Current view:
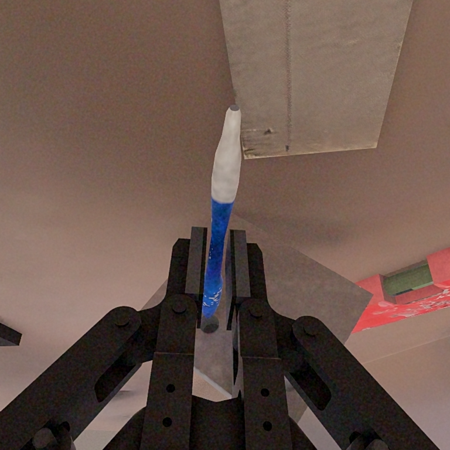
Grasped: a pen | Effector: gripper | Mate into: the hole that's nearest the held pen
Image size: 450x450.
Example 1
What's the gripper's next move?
Swing the pen's tail end 10.0 degrees left, pivoting on its leading end. Then slide it straight in.
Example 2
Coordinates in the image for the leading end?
(207, 318)
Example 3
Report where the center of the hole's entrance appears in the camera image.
(209, 323)
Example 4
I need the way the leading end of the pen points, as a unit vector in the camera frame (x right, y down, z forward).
[-0.09, 0.59, 0.81]
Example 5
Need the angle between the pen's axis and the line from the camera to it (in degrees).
23.2 degrees
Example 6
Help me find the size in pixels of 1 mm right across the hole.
1.7
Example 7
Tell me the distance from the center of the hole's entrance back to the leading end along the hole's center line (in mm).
8 mm
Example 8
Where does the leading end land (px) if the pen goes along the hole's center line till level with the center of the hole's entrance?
(208, 322)
